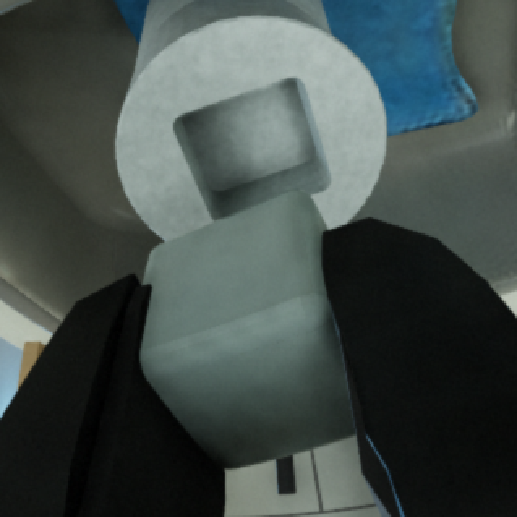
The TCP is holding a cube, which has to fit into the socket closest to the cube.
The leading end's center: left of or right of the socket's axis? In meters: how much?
left, 0.0042 m
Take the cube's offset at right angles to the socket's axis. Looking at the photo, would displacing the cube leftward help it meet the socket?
No
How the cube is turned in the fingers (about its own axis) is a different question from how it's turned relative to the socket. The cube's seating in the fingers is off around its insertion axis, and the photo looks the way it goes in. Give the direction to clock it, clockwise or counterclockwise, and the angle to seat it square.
clockwise, 7.6°
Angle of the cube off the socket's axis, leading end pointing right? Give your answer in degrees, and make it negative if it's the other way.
6.5
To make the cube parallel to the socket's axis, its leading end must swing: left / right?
left
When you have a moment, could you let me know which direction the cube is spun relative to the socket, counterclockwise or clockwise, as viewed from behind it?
Counterclockwise
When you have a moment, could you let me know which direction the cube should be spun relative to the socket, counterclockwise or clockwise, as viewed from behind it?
Clockwise
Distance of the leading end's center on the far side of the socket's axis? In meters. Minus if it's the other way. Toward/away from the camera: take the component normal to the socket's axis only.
0.0013
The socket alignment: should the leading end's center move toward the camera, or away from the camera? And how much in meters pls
toward, 0.0013 m
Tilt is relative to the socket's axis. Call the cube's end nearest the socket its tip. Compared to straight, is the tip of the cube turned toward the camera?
No
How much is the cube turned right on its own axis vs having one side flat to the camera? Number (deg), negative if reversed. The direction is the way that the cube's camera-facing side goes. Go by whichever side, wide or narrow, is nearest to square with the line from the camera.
-25.1
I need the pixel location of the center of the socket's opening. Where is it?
[255, 155]
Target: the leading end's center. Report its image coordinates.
[260, 275]
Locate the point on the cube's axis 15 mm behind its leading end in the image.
[262, 350]
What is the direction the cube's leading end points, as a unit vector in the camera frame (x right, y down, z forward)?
[-0.01, -0.39, 0.92]
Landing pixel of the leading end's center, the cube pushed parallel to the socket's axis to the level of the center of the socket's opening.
[237, 165]
